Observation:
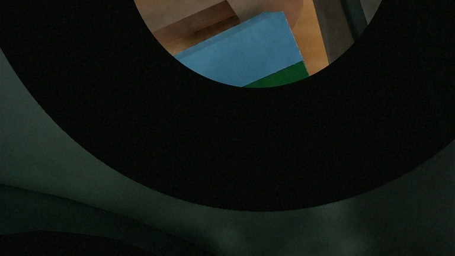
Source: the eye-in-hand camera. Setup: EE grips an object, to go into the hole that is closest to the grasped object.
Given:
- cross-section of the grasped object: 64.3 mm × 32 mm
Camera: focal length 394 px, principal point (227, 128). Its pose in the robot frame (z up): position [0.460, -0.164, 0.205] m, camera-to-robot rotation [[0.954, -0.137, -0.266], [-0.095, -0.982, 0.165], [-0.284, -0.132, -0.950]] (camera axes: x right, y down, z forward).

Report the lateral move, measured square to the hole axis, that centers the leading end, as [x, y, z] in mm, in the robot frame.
[-15.3, -3.0, 7.4]
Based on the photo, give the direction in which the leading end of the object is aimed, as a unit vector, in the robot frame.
[-0.24, 0.96, -0.16]
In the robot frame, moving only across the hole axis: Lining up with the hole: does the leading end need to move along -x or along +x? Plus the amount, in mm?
15.3 mm -x
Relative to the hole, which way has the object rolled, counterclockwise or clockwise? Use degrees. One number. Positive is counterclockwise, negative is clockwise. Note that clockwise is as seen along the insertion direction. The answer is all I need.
0
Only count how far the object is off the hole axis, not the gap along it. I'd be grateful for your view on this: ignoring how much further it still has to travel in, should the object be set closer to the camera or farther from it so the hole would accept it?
closer
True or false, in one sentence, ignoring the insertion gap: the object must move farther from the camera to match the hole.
False, it must not move farther from the camera.
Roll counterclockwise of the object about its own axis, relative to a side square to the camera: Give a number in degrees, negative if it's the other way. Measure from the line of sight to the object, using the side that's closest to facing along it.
14
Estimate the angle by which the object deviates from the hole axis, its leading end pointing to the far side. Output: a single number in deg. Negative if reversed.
10
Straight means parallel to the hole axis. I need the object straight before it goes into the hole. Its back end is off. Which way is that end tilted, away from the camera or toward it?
Toward the camera.
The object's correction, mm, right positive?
-17.1 mm
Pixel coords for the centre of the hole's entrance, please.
(159, 54)
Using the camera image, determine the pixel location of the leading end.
(208, 61)
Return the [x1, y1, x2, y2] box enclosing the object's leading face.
[120, 6, 289, 104]
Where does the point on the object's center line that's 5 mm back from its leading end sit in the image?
(211, 72)
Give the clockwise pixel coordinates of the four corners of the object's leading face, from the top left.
(120, 79), (272, 6), (289, 45), (158, 104)
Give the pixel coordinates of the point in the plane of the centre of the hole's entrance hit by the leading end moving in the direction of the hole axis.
(203, 45)
